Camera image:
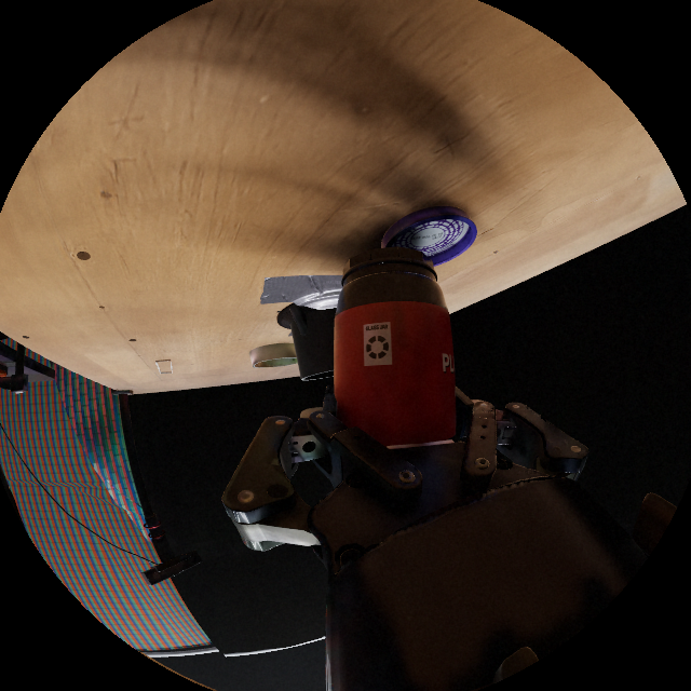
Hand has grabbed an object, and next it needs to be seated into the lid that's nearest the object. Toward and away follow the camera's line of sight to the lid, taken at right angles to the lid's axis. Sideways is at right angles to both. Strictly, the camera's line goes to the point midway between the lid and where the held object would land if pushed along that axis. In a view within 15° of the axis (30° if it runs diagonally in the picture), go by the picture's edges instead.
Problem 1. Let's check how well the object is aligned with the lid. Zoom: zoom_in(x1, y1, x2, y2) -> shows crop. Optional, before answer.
zoom_in(210, 150, 570, 510)
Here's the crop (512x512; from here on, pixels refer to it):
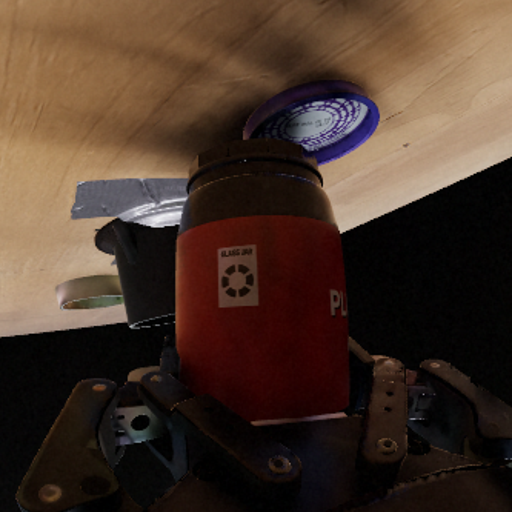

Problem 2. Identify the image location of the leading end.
[253, 169]

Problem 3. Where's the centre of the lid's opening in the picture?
[314, 137]

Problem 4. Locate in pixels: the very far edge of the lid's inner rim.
[318, 162]

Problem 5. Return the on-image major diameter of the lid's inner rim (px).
125

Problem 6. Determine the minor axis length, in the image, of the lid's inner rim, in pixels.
59

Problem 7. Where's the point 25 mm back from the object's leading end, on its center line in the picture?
[256, 219]

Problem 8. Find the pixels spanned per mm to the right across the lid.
2.1

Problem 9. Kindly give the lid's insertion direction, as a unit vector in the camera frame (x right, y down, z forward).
[-0.20, -0.96, 0.18]

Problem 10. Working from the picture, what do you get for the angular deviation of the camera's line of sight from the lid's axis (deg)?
63

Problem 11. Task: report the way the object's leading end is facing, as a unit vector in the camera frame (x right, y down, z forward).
[-0.01, -0.99, 0.17]

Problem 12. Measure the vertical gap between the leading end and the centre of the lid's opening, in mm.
7.0

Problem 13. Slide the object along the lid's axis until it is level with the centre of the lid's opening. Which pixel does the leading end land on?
[249, 156]
